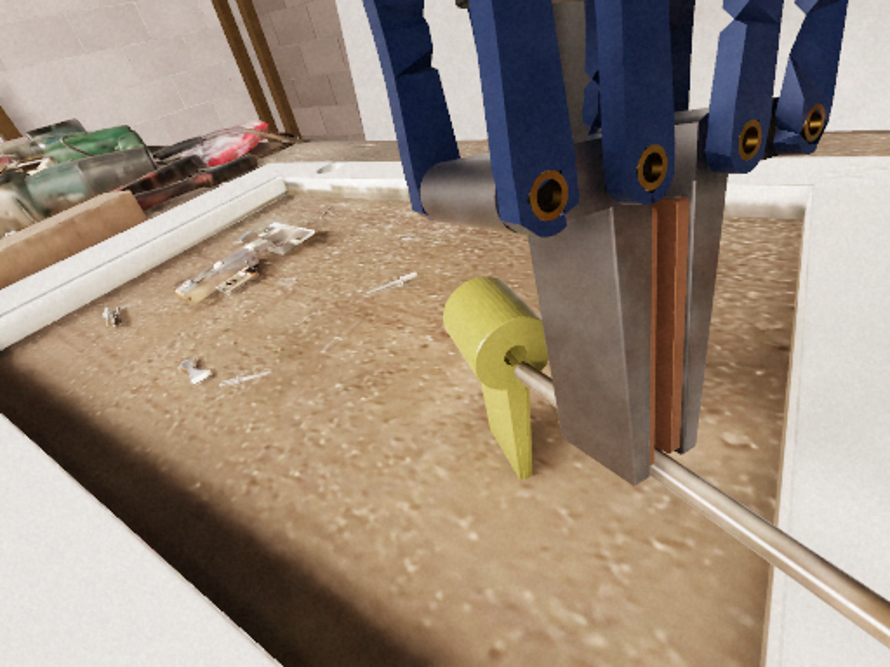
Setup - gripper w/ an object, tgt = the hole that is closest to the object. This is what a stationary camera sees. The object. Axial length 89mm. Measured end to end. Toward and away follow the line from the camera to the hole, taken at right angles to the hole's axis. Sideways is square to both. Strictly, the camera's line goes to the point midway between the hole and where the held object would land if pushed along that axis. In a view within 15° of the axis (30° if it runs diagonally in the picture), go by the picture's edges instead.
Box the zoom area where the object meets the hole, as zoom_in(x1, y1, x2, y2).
zoom_in(440, 310, 620, 490)
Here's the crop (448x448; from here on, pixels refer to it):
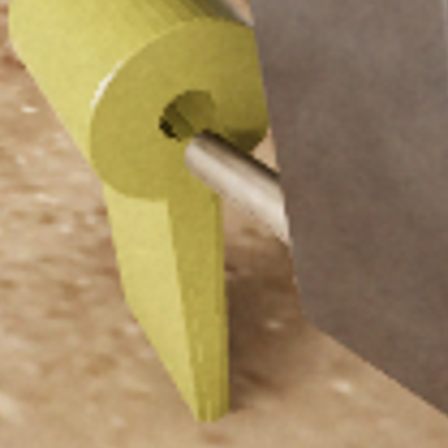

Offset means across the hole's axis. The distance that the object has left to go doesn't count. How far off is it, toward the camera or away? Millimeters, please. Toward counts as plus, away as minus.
-4.8 mm

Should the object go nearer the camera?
Yes

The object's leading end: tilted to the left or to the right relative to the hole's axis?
left

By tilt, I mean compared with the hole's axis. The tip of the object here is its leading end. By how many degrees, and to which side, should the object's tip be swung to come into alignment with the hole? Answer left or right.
13 degrees, right

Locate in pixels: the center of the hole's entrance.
(187, 115)

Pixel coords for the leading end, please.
(201, 151)

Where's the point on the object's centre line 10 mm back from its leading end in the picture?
(256, 189)

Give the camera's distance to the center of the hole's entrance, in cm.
13.4 cm

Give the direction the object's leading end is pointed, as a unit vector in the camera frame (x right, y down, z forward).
[-0.49, -0.37, 0.79]

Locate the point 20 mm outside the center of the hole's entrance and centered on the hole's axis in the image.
(274, 221)

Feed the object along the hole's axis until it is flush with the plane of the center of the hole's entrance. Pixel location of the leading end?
(196, 144)

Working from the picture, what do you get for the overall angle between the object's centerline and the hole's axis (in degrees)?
13°
